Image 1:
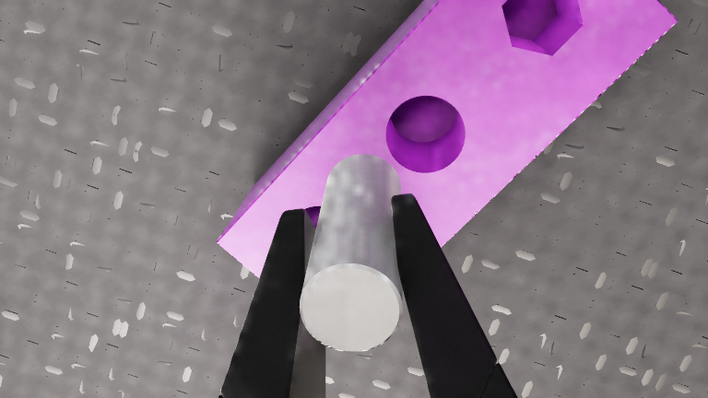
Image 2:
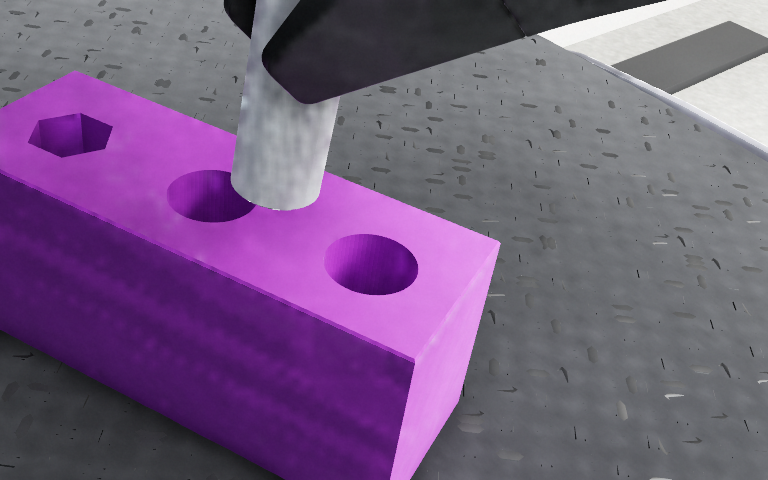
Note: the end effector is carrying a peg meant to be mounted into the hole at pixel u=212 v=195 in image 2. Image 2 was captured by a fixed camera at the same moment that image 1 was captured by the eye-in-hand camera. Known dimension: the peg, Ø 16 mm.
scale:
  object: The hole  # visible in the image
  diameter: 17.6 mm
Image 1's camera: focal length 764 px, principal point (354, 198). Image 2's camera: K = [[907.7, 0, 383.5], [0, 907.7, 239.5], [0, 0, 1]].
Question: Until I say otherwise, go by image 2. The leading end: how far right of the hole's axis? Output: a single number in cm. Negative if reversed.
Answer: +1.15
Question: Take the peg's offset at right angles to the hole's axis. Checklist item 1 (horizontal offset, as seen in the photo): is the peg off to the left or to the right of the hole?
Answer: Right
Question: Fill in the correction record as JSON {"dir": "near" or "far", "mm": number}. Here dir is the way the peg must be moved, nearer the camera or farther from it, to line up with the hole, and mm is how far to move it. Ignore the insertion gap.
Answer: {"dir": "far", "mm": 11.2}
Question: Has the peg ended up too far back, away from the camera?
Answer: No
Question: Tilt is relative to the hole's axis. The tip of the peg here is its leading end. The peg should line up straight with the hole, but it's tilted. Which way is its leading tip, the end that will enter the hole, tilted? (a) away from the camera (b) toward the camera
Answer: b
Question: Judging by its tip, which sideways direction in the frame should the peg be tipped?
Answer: Right
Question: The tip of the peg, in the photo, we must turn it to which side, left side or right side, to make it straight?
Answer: right
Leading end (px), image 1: (363, 188)
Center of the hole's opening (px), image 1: (425, 134)
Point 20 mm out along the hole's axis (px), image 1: (427, 158)
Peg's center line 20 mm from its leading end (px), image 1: (359, 229)
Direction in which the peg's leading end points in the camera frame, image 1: [0.05, -0.40, 0.92]
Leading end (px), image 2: (275, 186)
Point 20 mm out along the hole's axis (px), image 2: (214, 105)
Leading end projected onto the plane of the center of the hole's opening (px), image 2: (271, 233)
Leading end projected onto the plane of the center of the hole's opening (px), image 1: (366, 174)
